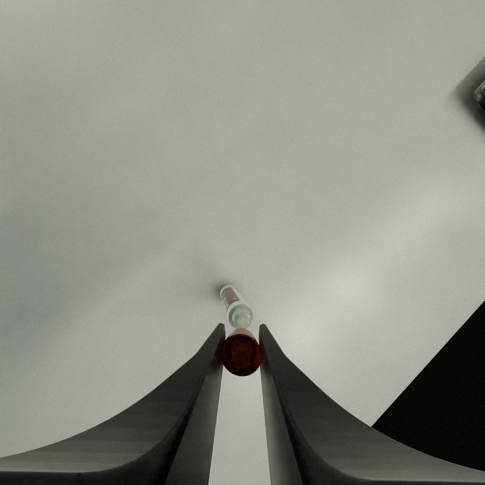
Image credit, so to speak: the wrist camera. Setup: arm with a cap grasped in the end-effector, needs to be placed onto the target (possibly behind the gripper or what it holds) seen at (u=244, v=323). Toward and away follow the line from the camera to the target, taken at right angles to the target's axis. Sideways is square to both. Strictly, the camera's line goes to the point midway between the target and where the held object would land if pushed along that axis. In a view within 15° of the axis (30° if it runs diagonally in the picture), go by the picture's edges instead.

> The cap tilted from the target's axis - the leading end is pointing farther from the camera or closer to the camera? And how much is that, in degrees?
10 deg farther
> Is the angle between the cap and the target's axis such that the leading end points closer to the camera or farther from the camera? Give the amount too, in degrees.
10 deg farther
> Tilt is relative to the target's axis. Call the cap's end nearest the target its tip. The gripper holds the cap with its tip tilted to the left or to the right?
The tip is tilted to the right.
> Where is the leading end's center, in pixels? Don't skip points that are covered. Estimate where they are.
(241, 342)
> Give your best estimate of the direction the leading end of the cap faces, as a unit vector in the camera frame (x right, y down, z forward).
[0.07, 0.07, 1.00]
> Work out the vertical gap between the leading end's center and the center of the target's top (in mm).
24
